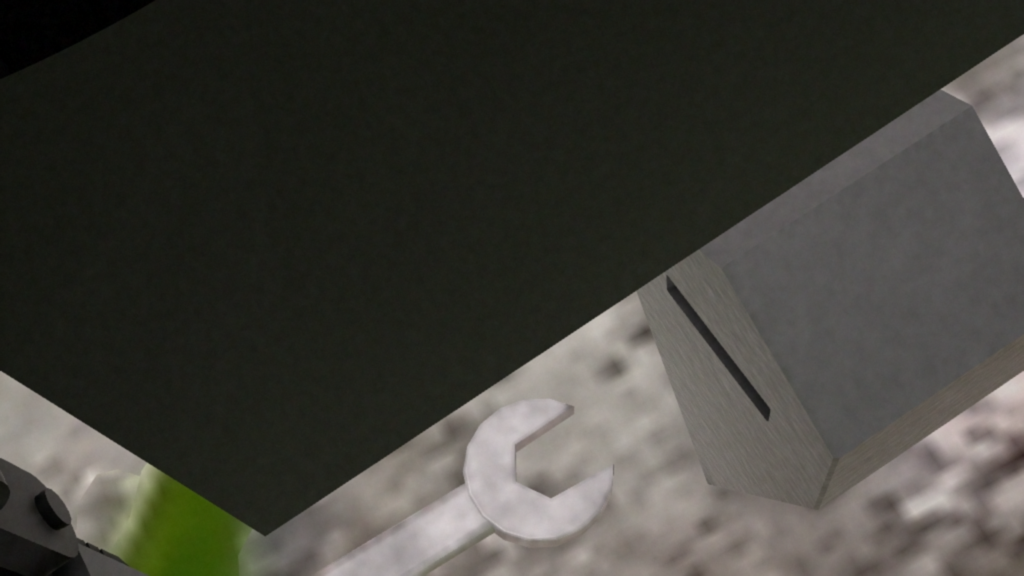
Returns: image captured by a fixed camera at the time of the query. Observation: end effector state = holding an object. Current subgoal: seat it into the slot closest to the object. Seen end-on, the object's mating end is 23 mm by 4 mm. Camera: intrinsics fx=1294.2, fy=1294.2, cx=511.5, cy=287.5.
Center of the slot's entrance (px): (716, 347)
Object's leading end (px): (593, 438)
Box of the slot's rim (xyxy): [666, 273, 770, 422]
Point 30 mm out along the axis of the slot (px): (545, 459)
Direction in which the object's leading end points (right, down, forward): [0.85, -0.48, 0.23]
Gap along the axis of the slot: 21.2 mm
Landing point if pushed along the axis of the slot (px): (707, 364)
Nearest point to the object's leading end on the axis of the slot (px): (596, 426)
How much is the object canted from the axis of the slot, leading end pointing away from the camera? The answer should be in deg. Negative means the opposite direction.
7.0
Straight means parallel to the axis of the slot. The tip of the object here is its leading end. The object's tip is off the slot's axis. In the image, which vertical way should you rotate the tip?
Up
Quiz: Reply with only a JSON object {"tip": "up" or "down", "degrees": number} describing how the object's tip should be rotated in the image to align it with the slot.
{"tip": "up", "degrees": 1.9}
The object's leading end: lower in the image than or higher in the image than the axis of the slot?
Lower
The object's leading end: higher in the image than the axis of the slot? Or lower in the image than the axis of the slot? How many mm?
1.3 mm lower
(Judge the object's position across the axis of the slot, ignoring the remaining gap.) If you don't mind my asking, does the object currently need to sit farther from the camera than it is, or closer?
closer
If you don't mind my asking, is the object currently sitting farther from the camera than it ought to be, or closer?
farther
